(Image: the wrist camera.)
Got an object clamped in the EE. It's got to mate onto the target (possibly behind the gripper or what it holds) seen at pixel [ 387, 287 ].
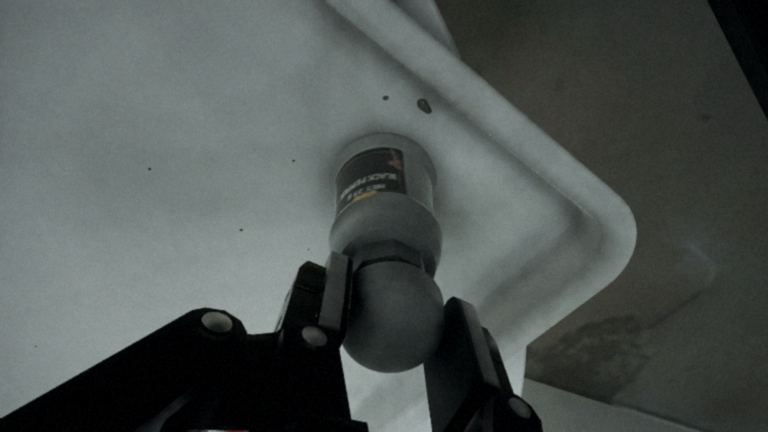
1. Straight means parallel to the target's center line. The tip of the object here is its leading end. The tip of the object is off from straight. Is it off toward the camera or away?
away
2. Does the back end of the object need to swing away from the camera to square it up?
Yes
